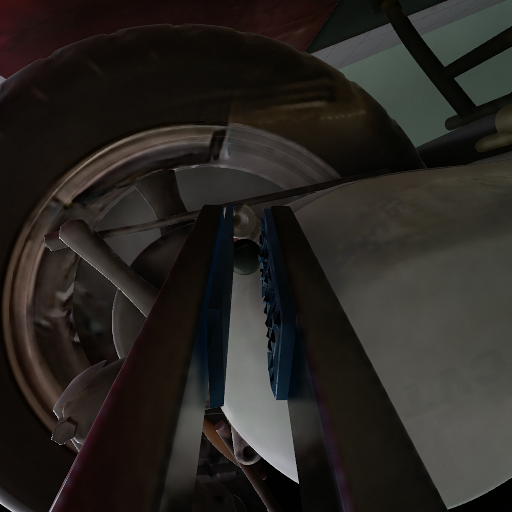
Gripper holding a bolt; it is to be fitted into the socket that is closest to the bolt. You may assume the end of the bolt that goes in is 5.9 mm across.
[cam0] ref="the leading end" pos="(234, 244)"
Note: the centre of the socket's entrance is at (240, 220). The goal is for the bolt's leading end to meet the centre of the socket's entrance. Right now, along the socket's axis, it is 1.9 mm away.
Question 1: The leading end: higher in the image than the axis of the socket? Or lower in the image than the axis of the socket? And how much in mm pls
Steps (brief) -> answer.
Leading end at (234, 244), socket at (240, 220)
Gap along the axis ≈ 1.9 mm
Pushed straight in, it lands at (234, 244)
Its miss has a component of 23.5 px toward the bottom of the picture
Scale that way ≈ 2.28 px/mm
Offset = 23.5 / 2.28 = 10.3 mm
Answer: Lower, 10.3 mm

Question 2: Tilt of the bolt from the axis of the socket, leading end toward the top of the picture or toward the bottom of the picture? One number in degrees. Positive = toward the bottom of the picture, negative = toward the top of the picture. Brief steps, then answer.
Leading end at (234, 244)
30 mm back along its center line: (242, 255)
If it were straight, that would be at (243, 252)
The difference has a component of 2.6 px toward the bottom of the picture
At about 2.9 px/mm, that's 2.6 / 2.9 = 0.9 mm
Its tail end leans asin(0.9 / 30) = 2° that way, so its leading end points toward the top of the picture
Answer: -2

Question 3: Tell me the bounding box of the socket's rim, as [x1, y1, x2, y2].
[232, 213, 247, 227]

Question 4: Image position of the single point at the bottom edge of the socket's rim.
(240, 228)

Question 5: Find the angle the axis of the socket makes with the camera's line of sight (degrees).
7 degrees

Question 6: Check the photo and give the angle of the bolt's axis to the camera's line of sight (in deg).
9 degrees
